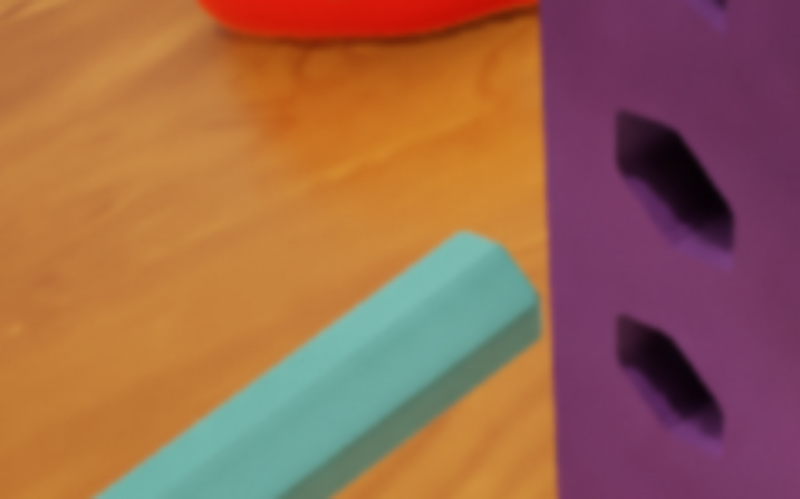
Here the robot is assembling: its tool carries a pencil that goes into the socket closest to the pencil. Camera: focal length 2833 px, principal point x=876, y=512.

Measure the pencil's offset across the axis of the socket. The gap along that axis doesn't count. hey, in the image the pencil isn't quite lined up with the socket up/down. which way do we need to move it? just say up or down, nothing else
down

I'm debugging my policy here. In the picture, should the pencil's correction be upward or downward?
Downward

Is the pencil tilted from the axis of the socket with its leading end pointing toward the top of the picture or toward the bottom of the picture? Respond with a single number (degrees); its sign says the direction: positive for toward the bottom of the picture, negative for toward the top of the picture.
-2

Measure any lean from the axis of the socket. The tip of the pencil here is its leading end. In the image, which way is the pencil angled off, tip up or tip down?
Tip up

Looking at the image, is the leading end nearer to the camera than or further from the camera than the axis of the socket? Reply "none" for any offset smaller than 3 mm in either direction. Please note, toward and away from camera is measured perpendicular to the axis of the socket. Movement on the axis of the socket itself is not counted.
none

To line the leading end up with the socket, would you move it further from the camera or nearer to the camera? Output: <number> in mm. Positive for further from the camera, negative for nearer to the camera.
+2

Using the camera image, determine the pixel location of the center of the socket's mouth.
x=674, y=190

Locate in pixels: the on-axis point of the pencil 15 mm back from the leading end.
x=330, y=412

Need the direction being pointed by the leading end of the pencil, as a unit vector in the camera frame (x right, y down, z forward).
[0.70, -0.59, 0.40]

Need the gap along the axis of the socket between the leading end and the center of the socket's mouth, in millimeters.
15

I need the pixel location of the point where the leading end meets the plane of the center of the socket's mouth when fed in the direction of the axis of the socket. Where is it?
x=671, y=167

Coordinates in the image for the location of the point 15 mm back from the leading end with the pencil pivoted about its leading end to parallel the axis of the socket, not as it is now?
x=325, y=405

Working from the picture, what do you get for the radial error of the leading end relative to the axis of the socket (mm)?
2
